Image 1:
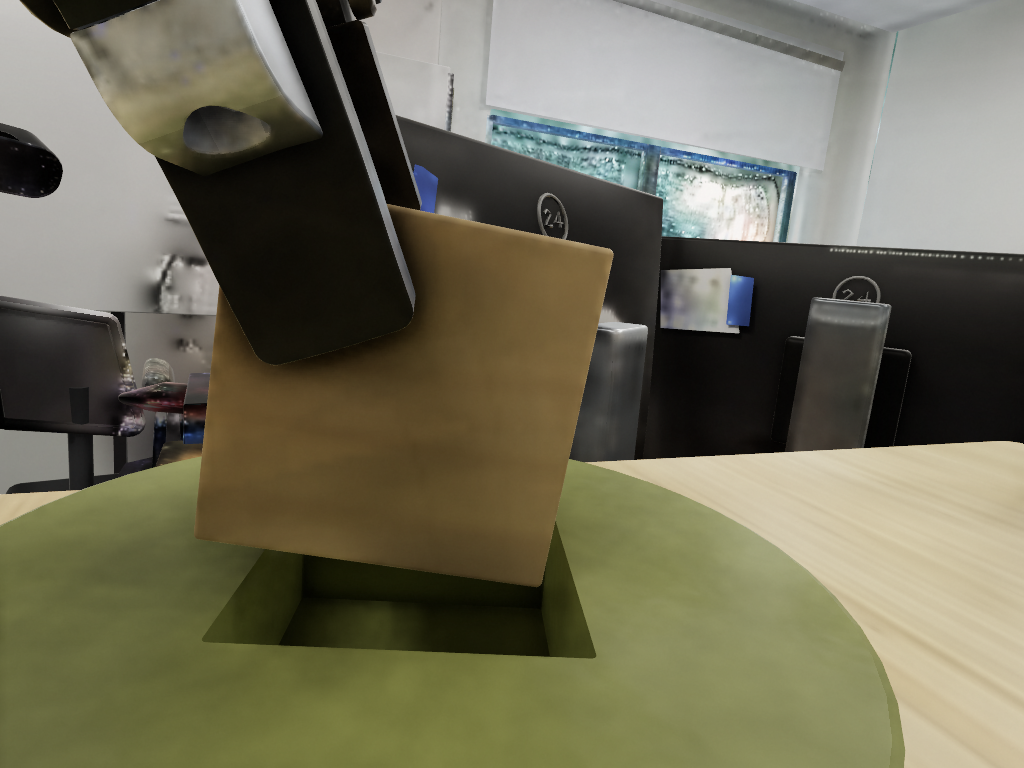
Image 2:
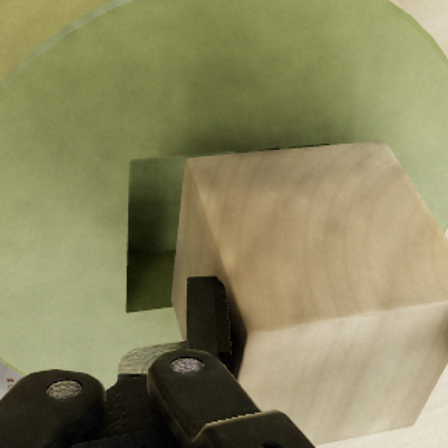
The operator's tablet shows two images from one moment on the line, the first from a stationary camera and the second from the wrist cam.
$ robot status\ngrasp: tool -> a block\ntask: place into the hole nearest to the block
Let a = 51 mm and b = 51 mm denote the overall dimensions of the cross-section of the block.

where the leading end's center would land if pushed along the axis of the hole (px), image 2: (265, 209)
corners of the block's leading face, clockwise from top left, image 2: (184, 156), (386, 138), (341, 274), (170, 298)
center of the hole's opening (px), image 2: (223, 232)
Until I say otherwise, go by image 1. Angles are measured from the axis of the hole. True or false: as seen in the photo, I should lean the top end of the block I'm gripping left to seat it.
True
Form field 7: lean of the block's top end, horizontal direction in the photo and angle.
Right, 6°
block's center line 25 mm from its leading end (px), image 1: (413, 368)
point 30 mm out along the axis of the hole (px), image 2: (258, 311)
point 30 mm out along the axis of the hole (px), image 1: (430, 387)
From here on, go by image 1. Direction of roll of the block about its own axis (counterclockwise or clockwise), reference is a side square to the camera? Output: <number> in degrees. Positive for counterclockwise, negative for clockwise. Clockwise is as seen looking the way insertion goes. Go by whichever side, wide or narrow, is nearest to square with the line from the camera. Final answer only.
-3
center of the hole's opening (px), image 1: (419, 558)
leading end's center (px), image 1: (391, 499)
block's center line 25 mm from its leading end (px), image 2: (304, 296)
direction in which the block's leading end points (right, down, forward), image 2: [-0.27, -0.71, 0.65]
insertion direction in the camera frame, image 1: [-0.09, 0.98, 0.19]
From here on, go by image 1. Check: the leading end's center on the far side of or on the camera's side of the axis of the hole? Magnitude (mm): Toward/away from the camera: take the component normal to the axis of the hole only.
11 mm to the far side
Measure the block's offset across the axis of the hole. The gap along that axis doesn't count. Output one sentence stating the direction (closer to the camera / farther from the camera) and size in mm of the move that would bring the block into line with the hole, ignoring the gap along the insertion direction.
Move it 11 mm closer to the camera.
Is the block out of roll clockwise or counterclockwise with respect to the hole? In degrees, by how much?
1 degree counterclockwise
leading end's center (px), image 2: (272, 222)
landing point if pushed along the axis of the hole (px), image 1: (389, 529)
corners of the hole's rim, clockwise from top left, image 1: (305, 493), (551, 507), (597, 658), (199, 642)
